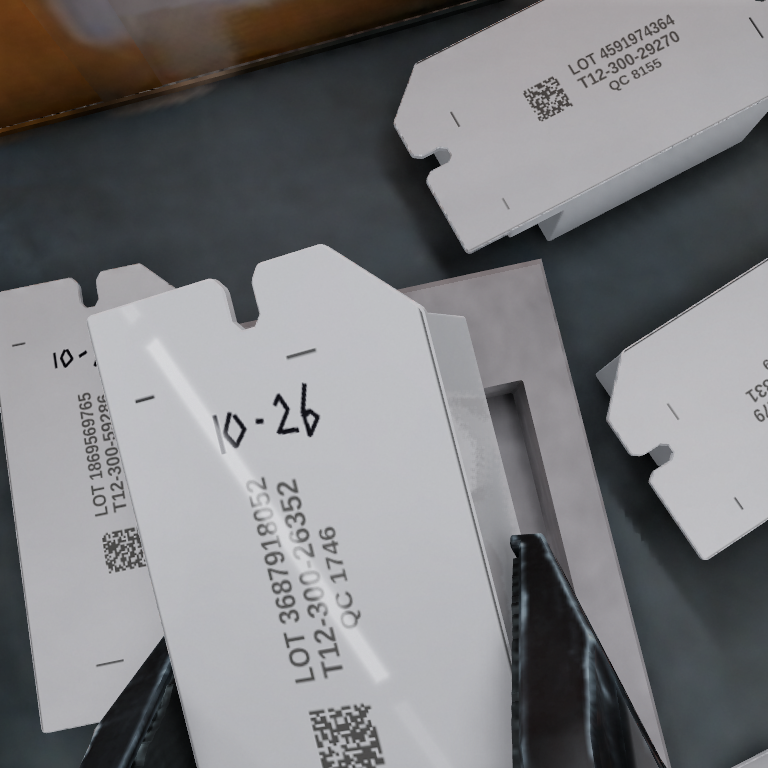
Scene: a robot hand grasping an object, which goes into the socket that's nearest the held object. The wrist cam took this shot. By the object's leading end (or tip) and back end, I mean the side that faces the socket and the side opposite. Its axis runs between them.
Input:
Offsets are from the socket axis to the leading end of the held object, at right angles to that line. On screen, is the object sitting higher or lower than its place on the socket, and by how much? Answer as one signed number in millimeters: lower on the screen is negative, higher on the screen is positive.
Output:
+5.3 mm
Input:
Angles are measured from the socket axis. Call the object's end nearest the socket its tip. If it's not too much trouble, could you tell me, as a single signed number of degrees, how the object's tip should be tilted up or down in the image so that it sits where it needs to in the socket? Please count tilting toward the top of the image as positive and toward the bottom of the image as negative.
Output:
-12°
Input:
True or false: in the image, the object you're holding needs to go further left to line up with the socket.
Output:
False
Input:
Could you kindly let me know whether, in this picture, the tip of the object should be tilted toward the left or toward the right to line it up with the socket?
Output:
The tip should be tilted toward the left.
